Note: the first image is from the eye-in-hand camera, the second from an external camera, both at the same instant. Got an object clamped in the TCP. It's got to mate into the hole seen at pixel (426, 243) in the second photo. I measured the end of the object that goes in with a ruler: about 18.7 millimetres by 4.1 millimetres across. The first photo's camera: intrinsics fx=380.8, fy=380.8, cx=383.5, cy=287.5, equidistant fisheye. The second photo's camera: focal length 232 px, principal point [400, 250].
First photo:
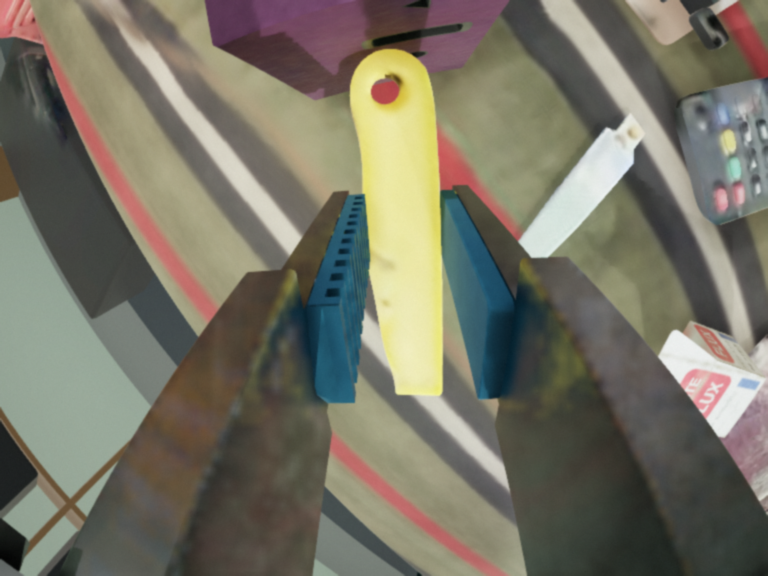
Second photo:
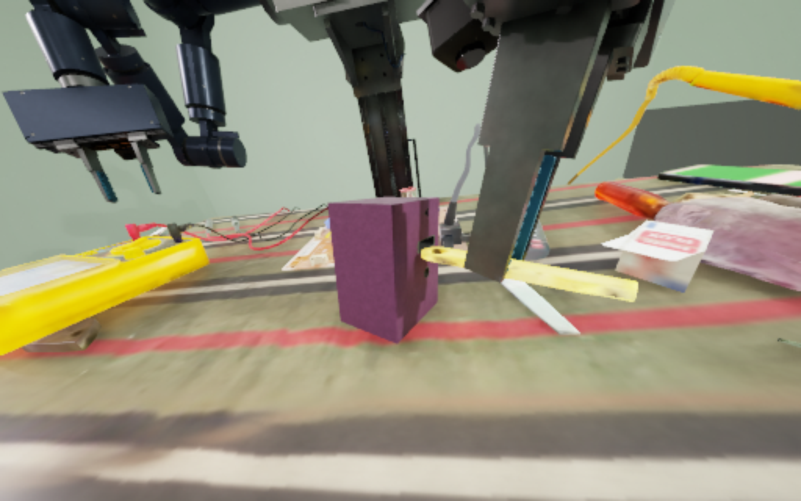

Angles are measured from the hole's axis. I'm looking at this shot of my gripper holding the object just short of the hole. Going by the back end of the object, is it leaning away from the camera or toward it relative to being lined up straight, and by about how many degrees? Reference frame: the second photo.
Toward the camera, 7.2°

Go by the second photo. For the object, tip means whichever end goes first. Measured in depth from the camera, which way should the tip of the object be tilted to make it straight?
Toward the camera

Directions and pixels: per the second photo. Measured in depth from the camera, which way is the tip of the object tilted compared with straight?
Away from the camera

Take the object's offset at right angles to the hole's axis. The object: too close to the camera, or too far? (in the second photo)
Too close

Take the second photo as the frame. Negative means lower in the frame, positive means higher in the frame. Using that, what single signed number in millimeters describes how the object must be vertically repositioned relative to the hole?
+4.8 mm

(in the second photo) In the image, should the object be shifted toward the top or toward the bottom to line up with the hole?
Toward the top

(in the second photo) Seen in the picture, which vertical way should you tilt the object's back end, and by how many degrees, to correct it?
Up, 2.2°
